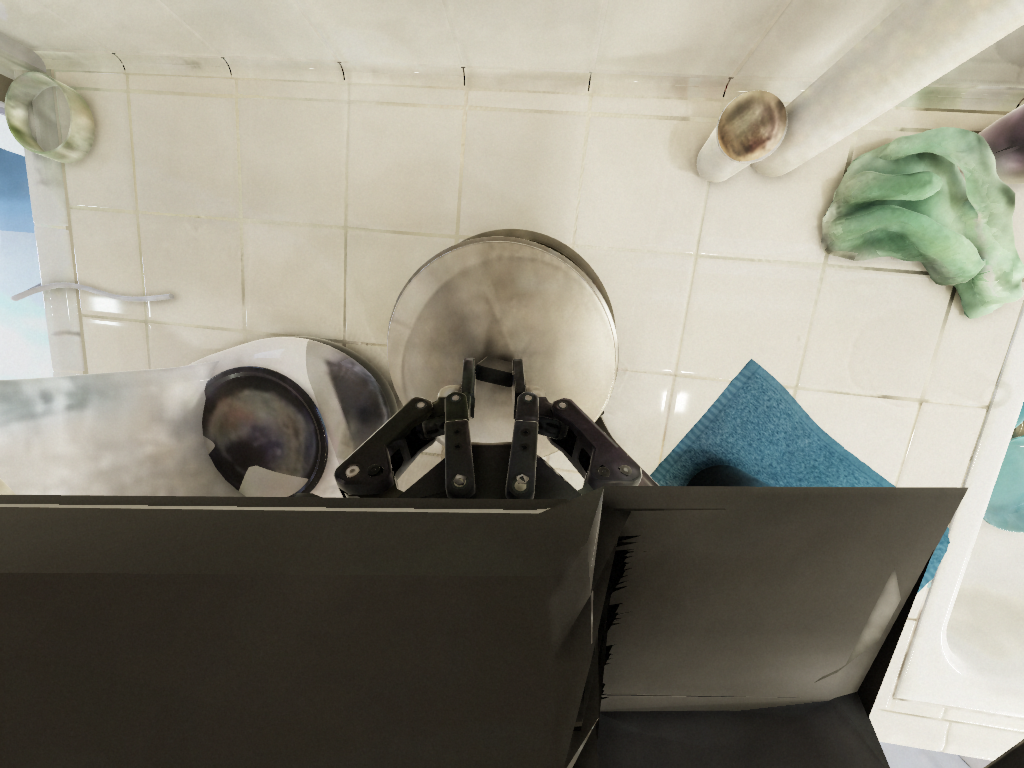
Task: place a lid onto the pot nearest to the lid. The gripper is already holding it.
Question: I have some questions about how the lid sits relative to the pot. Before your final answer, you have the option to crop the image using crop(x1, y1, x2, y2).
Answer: crop(280, 150, 690, 560)
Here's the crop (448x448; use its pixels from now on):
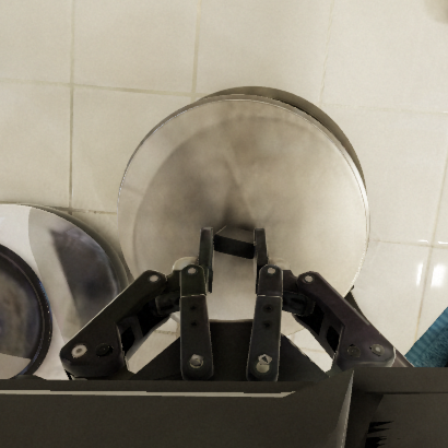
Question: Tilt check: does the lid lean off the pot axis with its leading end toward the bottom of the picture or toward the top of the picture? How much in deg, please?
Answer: 10° up
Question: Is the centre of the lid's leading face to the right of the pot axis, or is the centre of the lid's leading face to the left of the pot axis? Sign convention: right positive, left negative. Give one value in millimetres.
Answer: -3.9
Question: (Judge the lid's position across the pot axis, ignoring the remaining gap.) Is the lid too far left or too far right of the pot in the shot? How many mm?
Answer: Left, 3.9 mm
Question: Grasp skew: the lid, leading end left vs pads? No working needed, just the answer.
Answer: no
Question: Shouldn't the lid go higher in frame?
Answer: Yes
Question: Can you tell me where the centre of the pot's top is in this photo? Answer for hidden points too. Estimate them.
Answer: [248, 210]
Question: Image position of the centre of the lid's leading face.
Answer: [240, 231]
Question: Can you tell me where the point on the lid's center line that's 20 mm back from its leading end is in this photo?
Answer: [237, 239]
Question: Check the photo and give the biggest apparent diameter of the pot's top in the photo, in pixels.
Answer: 237
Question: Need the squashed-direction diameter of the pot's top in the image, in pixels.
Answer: 230
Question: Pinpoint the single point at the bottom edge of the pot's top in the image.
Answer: [249, 322]
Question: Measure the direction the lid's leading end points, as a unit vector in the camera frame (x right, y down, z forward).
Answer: [0.07, -0.32, 0.95]
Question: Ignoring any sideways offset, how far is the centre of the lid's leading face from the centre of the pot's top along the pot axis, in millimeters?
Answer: Hard to tell when looking along the axis: about 6 to 34 mm. A side view would settle it.
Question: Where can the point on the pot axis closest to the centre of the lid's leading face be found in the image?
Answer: [246, 210]
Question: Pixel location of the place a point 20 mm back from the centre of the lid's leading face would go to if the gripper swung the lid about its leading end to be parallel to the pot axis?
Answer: [237, 234]
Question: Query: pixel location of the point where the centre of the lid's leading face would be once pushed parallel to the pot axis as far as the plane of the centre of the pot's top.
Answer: [243, 229]
